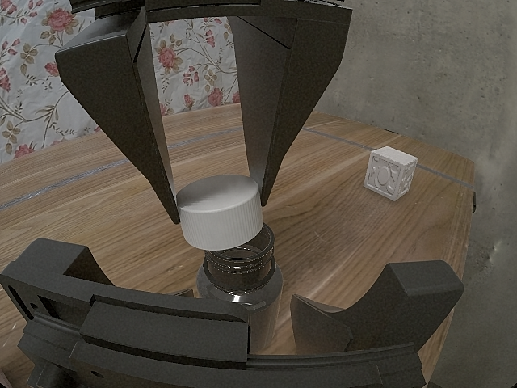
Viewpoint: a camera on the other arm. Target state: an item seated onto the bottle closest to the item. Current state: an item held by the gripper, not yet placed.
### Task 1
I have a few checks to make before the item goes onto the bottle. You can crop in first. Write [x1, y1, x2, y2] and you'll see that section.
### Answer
[130, 150, 290, 310]
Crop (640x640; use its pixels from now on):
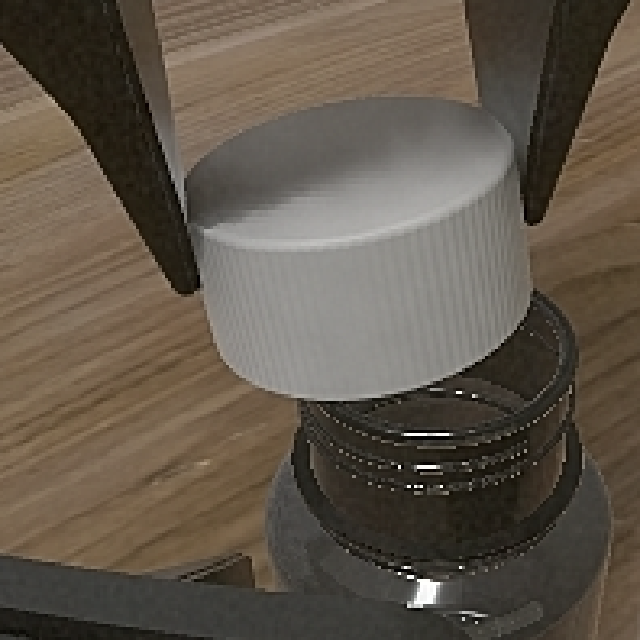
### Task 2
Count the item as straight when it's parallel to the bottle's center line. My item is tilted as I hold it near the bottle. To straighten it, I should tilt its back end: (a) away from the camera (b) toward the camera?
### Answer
b
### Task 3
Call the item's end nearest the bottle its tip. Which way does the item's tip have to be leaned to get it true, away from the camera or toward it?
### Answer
Away
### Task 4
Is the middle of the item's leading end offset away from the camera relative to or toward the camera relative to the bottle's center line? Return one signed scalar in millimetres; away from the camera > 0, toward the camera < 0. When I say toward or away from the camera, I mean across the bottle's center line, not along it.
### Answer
3
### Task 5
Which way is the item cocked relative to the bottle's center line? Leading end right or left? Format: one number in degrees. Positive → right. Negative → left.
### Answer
7.7
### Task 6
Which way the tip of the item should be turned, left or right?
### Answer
It should be turned to the left.
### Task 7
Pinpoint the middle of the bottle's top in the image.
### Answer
x=436, y=339
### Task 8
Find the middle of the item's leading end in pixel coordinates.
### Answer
x=371, y=302
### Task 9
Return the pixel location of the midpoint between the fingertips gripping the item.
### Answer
x=343, y=222
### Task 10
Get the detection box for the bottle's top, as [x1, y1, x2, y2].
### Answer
[294, 259, 578, 437]
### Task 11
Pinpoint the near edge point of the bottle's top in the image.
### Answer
x=443, y=438
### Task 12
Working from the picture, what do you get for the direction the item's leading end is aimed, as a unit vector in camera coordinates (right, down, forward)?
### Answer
[0.10, 0.90, 0.43]
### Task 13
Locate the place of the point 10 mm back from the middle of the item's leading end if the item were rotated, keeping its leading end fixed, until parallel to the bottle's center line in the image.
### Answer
x=368, y=229
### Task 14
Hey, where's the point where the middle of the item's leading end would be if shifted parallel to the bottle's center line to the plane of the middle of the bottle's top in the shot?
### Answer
x=372, y=327
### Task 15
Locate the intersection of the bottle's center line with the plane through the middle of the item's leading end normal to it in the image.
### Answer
x=436, y=314
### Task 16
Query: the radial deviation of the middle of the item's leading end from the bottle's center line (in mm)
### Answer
8
